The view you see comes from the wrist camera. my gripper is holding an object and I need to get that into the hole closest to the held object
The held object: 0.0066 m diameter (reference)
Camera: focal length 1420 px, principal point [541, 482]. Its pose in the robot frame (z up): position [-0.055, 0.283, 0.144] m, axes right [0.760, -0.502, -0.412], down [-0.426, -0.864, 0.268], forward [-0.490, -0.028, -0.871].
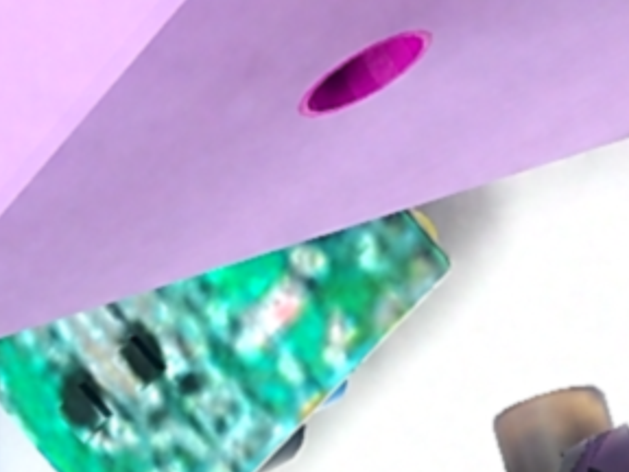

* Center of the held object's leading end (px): [546, 405]
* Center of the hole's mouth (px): [365, 74]
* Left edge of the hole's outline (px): [307, 109]
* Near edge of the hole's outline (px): [355, 57]
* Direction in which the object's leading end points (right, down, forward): [-0.28, -0.95, 0.16]
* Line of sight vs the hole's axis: 74.4°
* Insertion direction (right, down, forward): [-0.50, -0.86, -0.03]
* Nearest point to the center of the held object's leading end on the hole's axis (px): [554, 399]
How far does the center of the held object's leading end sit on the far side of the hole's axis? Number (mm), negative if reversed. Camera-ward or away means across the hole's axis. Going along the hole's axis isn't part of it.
+2
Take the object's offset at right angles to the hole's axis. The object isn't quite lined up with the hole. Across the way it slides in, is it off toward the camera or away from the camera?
away
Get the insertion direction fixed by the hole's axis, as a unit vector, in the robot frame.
[0.00, 1.00, 0.00]
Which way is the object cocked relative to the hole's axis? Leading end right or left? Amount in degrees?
Right, 12.9°
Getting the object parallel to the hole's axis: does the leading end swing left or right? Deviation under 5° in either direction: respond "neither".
Left
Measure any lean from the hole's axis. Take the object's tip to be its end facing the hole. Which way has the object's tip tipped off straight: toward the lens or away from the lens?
Away from the lens, by 11.6°.
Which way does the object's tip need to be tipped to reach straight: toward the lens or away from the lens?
Toward the lens, by 11.6°.
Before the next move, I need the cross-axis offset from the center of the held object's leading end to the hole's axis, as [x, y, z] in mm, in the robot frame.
[1.5, 0.0, 1.8]
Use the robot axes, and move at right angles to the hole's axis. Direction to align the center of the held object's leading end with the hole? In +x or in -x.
+x
